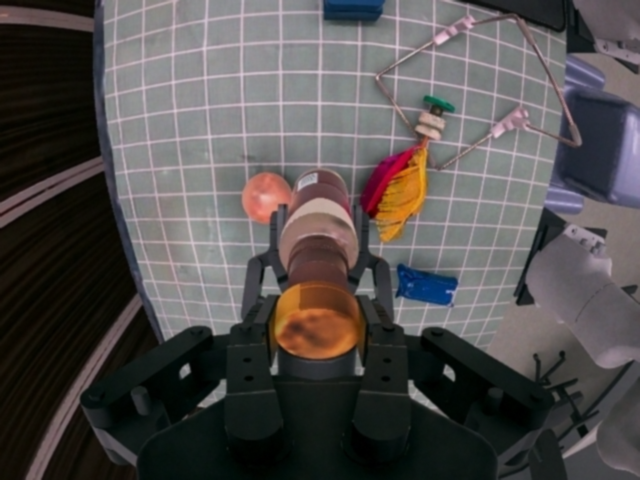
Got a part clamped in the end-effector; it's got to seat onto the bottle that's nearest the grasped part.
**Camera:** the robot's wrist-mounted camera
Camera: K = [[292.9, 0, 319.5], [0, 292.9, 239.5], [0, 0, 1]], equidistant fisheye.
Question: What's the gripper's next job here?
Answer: Swing the part's back end 6.9 deg to the near side, pivoting on its leading end. Move the part 5.7 mm to the far side. Then guide it straight on.
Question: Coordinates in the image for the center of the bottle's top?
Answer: [317, 286]
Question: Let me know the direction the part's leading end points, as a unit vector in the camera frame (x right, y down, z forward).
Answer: [-0.01, -0.56, 0.83]
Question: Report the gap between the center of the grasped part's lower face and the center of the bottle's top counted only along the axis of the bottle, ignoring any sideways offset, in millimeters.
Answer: 27.7 mm
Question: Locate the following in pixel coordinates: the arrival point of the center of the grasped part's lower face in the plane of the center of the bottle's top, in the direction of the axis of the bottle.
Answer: [317, 278]
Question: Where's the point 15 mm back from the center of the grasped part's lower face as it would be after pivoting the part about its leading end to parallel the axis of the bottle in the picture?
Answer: [317, 332]
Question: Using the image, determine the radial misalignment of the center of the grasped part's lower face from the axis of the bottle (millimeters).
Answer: 5.7 mm
